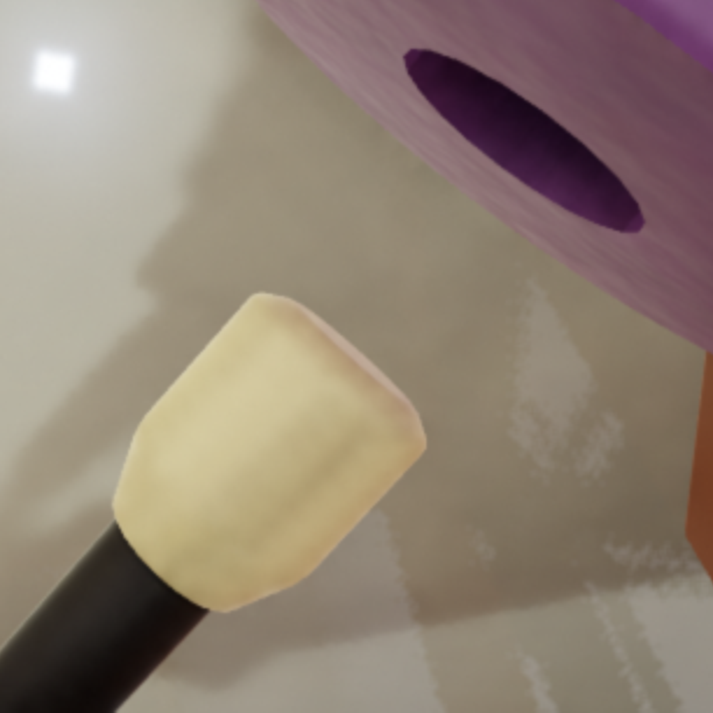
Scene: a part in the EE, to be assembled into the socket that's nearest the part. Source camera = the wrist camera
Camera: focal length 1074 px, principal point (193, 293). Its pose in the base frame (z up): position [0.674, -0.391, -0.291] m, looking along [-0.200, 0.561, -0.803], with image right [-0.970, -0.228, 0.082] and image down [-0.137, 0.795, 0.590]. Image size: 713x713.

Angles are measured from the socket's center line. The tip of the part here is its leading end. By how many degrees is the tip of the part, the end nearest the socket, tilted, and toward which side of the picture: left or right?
3° to the right
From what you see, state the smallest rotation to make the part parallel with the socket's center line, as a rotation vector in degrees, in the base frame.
[4, -3, 0]
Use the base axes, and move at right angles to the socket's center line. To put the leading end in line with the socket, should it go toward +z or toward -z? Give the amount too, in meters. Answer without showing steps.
-z, 0.0003 m
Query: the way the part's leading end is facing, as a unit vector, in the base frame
[-0.51, -0.81, -0.29]
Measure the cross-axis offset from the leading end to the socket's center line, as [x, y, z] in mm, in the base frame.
[0.2, 0.0, -0.3]
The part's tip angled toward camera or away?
toward
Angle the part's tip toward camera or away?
away
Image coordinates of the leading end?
(354, 352)
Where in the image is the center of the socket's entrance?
(518, 142)
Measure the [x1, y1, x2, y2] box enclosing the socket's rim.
[404, 48, 643, 232]
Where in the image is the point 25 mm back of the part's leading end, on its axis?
(66, 669)
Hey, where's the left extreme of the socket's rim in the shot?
(403, 56)
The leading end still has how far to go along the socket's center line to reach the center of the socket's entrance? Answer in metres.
0.0146 m
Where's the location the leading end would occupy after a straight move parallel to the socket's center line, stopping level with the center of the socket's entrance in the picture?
(523, 145)
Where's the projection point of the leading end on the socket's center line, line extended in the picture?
(350, 349)
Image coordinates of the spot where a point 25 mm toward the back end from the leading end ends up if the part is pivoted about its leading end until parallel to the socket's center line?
(76, 694)
